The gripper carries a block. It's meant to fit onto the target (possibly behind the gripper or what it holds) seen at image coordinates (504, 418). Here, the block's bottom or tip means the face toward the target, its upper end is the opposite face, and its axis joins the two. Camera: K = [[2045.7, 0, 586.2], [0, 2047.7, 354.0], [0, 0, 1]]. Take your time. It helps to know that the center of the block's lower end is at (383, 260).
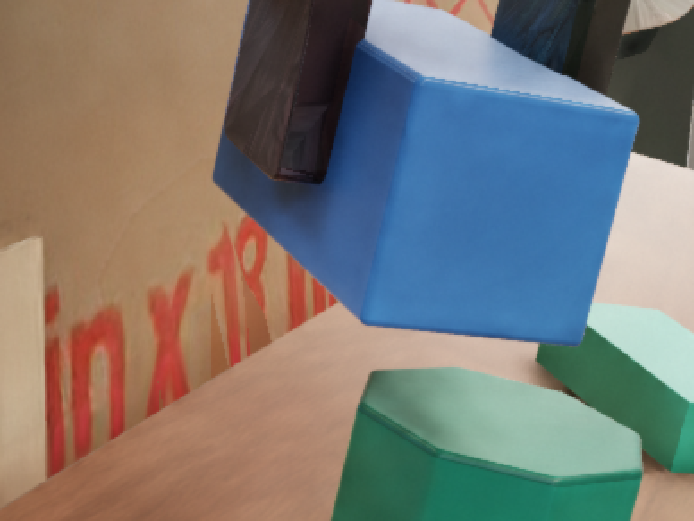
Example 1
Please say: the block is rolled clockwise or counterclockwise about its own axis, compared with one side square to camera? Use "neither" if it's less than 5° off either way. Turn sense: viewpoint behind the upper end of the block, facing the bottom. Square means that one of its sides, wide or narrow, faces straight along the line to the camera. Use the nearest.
Counterclockwise
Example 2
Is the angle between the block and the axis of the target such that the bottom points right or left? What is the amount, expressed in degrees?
0°
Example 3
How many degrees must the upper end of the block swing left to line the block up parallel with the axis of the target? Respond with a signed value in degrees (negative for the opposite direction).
0
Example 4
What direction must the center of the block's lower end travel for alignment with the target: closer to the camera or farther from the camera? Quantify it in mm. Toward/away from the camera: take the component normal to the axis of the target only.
2 mm closer
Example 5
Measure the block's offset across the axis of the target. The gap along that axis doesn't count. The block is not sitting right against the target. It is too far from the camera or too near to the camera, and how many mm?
Too far from the camera, by 2 mm.
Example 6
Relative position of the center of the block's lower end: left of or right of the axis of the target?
Left
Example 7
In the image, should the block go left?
No
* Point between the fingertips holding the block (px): (399, 181)
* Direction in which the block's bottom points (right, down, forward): [-0.24, 0.94, 0.26]
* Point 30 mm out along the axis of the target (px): (561, 198)
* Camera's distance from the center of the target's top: 26.6 cm
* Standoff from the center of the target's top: 16 mm
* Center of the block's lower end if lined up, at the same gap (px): (534, 303)
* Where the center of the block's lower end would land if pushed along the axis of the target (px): (355, 376)
